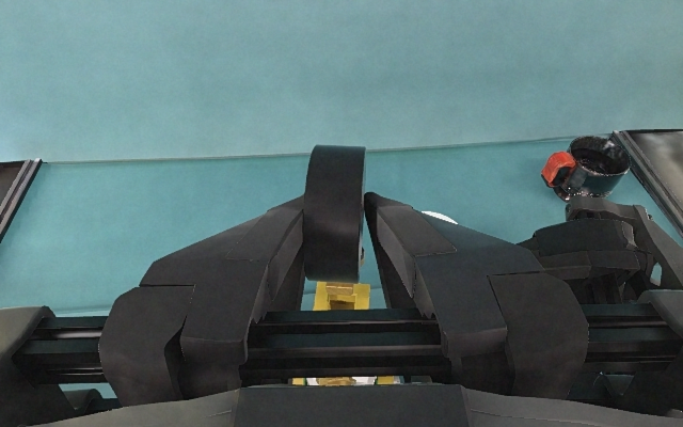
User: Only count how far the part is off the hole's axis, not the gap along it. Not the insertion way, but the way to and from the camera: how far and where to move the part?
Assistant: 4.0 mm closer to the camera
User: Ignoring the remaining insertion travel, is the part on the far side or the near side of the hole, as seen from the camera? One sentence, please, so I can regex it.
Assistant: It is on the far side.
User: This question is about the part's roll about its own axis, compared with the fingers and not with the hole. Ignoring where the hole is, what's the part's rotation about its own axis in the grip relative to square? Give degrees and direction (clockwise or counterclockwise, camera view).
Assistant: 6° clockwise
